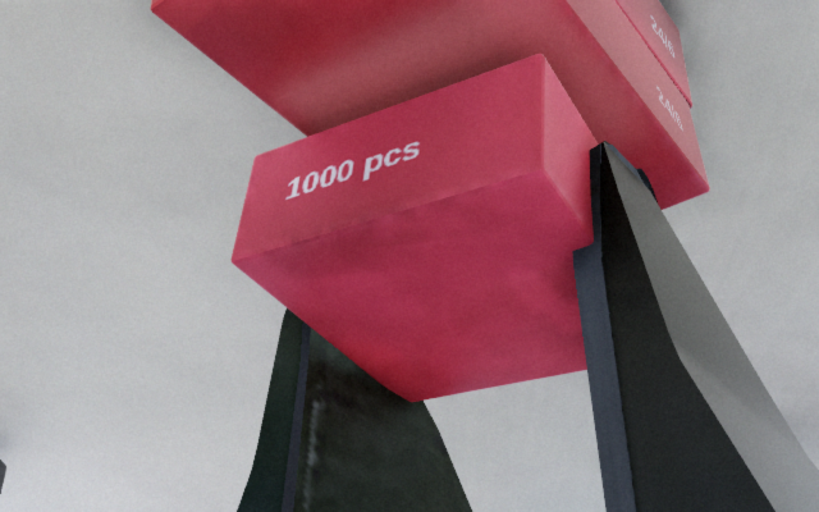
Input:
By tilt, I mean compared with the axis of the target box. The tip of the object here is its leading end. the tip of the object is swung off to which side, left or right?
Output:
right
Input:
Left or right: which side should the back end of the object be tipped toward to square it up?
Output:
Right
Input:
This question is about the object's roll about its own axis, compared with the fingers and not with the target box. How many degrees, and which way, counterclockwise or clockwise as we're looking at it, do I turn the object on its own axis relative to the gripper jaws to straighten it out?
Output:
7 degrees counterclockwise
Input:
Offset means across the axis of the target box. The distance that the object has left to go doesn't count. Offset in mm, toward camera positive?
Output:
-8.8 mm
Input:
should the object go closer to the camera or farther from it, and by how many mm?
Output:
closer to the camera, 8.8 mm
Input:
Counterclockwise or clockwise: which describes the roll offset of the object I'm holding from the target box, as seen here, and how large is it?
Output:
Clockwise, 6°.
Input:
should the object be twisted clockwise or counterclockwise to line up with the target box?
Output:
counterclockwise
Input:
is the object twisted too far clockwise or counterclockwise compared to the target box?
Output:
clockwise
